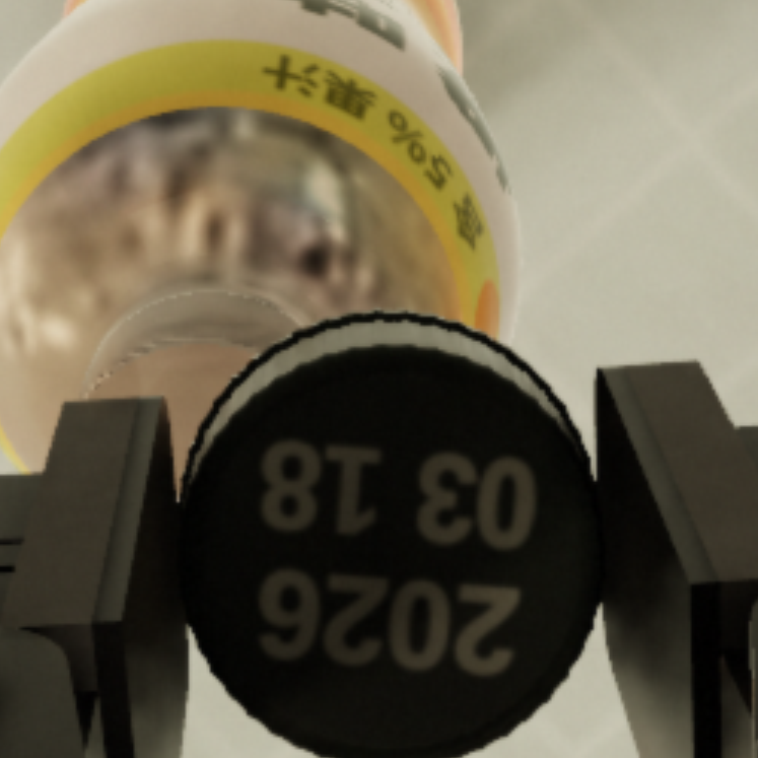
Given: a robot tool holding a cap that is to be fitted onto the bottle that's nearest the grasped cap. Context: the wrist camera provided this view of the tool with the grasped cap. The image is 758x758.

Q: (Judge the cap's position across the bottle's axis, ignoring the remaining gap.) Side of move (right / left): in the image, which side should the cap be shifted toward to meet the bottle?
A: Left

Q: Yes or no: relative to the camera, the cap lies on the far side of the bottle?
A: No

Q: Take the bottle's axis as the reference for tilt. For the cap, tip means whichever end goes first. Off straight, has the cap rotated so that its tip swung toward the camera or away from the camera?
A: Away from the camera

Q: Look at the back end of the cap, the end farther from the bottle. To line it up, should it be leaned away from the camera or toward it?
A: Away

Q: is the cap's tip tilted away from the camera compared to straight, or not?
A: yes
